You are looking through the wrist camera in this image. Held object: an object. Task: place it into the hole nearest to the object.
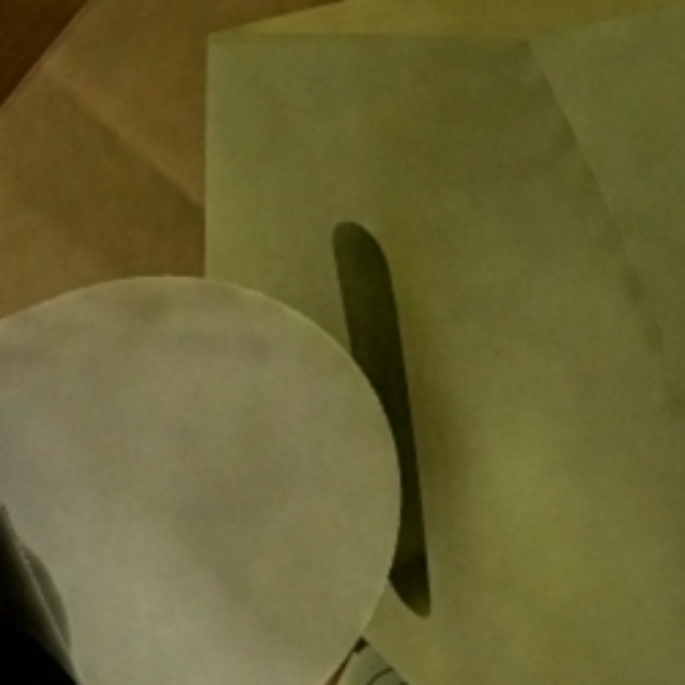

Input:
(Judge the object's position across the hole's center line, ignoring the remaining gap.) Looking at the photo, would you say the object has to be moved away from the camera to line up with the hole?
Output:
Yes
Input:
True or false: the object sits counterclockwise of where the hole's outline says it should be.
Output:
True.
